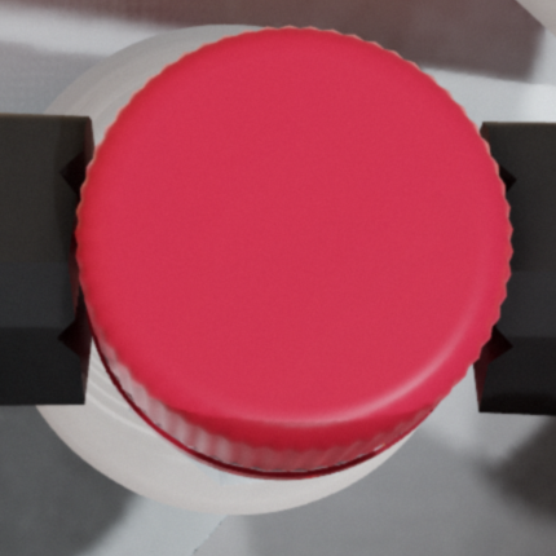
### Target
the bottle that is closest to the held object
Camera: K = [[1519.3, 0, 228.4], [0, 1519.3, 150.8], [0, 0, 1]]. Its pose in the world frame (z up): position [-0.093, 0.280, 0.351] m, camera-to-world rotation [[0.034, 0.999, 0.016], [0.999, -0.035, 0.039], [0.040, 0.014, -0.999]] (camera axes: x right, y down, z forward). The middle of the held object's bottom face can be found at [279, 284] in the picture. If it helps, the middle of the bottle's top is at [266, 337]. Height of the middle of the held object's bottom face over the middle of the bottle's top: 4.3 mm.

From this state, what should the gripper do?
Swing the held object's back end 17° down in the image, pivoting on its leading end. Move the held object 0.8 mm left and 4.9 mm down in the image. Then guide it straight on.
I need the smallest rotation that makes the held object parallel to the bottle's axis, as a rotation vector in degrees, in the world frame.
[0, 17, 0]
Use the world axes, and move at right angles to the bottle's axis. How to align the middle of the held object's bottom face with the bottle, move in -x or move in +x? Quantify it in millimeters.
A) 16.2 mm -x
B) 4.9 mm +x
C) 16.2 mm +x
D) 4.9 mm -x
B
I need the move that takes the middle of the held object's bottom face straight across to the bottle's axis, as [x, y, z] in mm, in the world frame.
[4.9, -0.9, 0.0]
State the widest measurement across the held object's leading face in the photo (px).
385 px
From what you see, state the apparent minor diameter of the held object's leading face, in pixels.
376 px
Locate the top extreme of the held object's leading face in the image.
[276, 101]
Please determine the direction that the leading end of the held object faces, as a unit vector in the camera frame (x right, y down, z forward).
[-0.02, 0.27, 0.96]
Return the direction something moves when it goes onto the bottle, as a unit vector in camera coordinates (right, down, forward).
[-0.04, -0.01, 1.00]
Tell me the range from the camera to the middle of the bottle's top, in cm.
13.0 cm
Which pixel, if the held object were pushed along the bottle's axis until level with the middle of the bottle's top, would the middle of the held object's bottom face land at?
[275, 279]
